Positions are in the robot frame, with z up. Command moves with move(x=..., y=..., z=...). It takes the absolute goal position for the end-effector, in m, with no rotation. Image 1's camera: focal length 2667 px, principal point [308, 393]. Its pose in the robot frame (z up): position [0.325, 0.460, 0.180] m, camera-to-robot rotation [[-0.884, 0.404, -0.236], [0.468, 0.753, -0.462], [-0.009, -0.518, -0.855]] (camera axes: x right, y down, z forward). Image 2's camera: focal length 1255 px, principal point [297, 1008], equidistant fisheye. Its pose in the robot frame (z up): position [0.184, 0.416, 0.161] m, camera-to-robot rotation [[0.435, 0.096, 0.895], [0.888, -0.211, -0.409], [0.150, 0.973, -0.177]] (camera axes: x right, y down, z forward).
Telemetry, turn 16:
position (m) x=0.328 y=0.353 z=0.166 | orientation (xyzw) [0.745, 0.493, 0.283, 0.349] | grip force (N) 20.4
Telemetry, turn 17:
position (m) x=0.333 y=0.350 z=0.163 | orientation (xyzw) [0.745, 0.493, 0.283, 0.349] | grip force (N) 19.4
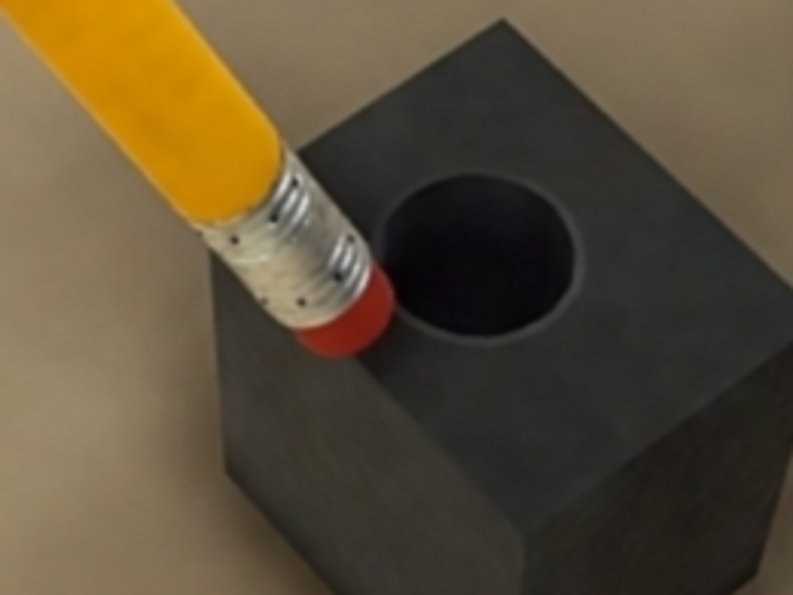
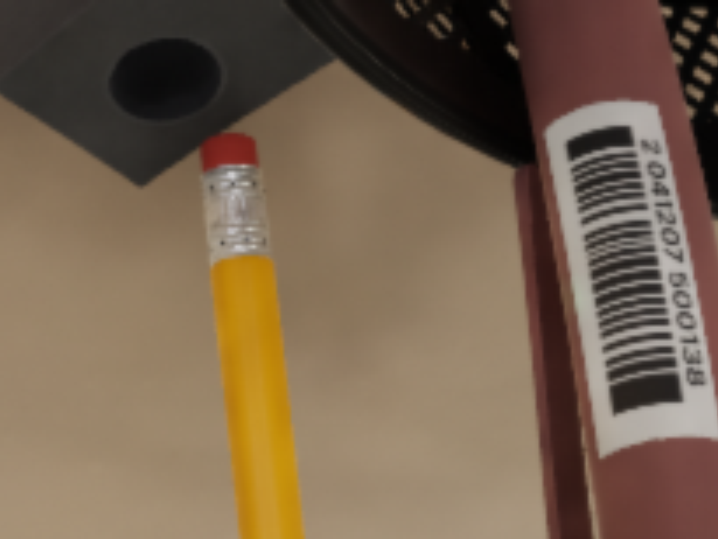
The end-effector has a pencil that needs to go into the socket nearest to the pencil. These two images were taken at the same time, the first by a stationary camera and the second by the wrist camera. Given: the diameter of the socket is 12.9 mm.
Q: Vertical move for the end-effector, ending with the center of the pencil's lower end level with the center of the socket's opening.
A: move(x=0.333, y=0.350, z=0.160)
